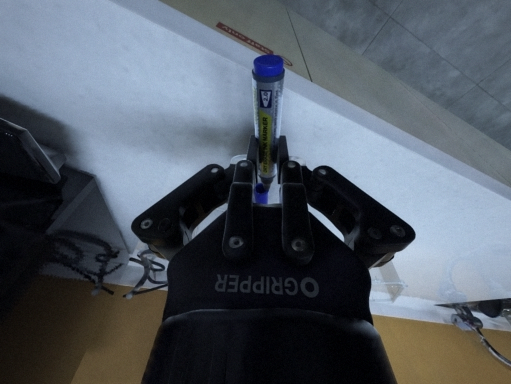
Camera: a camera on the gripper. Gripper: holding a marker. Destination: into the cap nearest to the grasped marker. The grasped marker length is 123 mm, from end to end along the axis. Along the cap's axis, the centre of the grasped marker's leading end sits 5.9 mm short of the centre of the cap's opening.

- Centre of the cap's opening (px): (261, 188)
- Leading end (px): (266, 191)
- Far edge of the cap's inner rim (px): (261, 184)
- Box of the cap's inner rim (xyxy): [255, 184, 267, 193]
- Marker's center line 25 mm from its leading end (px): (267, 176)
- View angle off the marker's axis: 35°
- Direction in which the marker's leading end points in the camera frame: [0.04, 0.57, 0.82]
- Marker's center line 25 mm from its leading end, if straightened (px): (267, 175)
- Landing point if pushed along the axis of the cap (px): (266, 194)

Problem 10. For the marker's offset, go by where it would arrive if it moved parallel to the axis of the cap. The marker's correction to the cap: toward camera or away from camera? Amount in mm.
Away from camera, 7.8 mm.

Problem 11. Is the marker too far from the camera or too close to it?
Too close to the camera, by 7.8 mm.

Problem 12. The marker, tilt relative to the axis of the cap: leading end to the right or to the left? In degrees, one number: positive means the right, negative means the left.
0

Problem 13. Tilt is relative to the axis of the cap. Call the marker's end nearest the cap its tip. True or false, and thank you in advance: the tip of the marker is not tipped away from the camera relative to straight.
False
